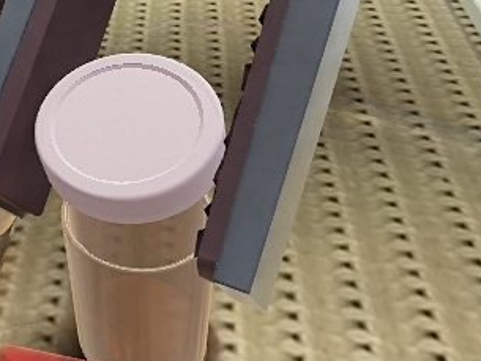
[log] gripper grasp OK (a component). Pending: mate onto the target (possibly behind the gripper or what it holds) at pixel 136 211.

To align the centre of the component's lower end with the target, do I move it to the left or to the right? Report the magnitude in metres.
0.0004 m right
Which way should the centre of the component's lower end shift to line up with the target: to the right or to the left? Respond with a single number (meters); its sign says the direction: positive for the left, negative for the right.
-0.0004
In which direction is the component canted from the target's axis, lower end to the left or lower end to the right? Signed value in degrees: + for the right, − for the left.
6
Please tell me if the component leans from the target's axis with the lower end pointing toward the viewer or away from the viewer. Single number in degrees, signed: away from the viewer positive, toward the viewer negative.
13
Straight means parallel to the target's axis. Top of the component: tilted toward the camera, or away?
Toward
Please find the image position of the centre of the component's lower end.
(130, 144)
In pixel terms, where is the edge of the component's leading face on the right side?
(226, 138)
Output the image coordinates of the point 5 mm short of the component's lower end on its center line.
(125, 122)
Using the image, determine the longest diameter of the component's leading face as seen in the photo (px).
184
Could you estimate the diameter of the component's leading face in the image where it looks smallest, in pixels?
147
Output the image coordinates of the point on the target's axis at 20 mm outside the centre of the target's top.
(131, 103)
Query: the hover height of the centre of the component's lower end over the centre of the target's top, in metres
0.0130
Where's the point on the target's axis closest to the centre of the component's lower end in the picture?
(133, 144)
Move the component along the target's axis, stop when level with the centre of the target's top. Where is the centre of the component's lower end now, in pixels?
(133, 211)
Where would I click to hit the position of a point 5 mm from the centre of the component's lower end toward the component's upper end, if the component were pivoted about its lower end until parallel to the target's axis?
(128, 115)
